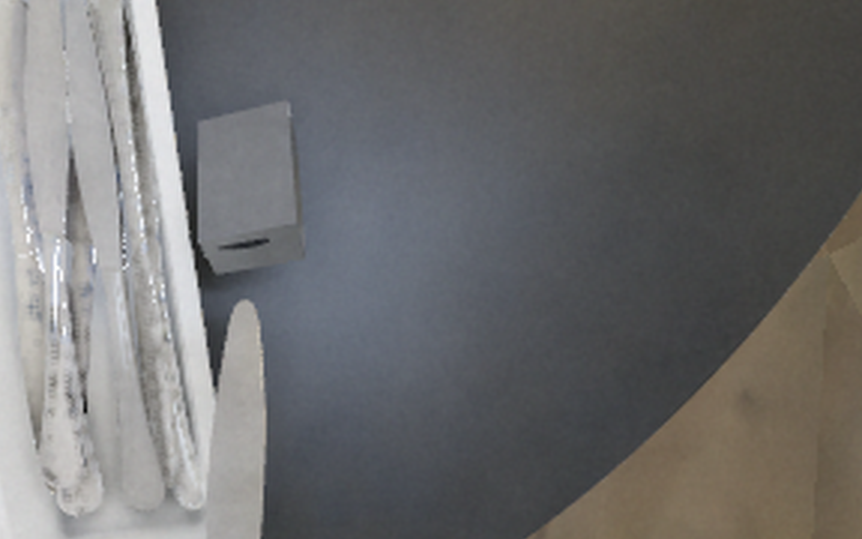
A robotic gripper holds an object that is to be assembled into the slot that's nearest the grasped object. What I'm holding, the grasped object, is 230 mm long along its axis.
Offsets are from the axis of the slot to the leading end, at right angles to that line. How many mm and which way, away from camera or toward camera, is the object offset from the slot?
5.6 mm away from the camera.

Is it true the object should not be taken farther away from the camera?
Yes

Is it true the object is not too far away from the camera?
No

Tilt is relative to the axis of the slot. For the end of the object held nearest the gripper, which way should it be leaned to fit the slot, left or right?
right
